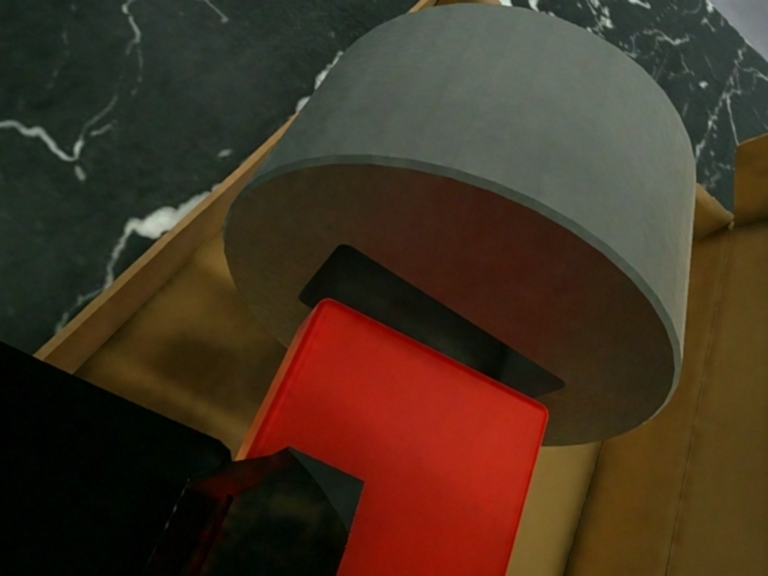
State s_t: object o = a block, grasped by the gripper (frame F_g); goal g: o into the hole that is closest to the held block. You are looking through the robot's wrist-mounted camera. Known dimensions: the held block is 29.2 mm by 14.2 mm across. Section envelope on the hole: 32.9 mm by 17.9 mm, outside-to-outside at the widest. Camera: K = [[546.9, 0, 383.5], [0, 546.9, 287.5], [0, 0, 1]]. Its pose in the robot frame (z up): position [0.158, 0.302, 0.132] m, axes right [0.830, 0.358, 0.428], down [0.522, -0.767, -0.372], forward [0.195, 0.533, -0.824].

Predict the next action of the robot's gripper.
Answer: Tilt the block's rear end 10 degrees nearer to the camera, pivoting on its leading end. Turn it 4 degrees clockwise, as seen from its rear end. Move the block 3 mm further from the camera. Then push it straight in.
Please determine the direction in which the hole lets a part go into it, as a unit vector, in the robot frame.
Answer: [0.00, 1.00, 0.00]
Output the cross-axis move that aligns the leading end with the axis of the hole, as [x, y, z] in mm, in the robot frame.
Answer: [0.5, 0.0, -2.7]
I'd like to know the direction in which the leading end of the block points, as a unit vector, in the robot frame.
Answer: [-0.07, 0.99, 0.16]
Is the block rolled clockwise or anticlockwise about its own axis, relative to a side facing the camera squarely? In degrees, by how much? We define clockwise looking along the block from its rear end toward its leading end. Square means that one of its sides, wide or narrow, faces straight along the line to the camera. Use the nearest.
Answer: Clockwise, 17 degrees
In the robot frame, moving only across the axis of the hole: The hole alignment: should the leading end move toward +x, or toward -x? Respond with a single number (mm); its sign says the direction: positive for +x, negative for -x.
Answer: 0
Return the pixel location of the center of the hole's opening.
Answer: (424, 339)
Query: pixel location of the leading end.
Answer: (420, 361)
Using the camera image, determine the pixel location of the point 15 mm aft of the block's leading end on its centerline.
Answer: (374, 484)
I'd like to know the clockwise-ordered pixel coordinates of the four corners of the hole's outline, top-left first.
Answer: (342, 240), (571, 385), (486, 413), (295, 298)
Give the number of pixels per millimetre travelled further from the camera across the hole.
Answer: 3.7
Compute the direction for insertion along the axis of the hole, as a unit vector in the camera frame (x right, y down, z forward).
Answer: [0.36, -0.77, 0.53]
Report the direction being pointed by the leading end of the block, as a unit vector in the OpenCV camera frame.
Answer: [0.37, -0.85, 0.38]
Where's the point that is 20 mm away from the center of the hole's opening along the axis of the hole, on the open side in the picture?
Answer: (367, 488)
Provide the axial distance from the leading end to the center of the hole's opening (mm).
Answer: 5 mm
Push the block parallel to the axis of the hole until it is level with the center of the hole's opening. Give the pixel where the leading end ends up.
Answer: (432, 331)
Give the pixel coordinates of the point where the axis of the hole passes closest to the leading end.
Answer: (413, 369)
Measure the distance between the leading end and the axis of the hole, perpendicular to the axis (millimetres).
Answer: 3 mm
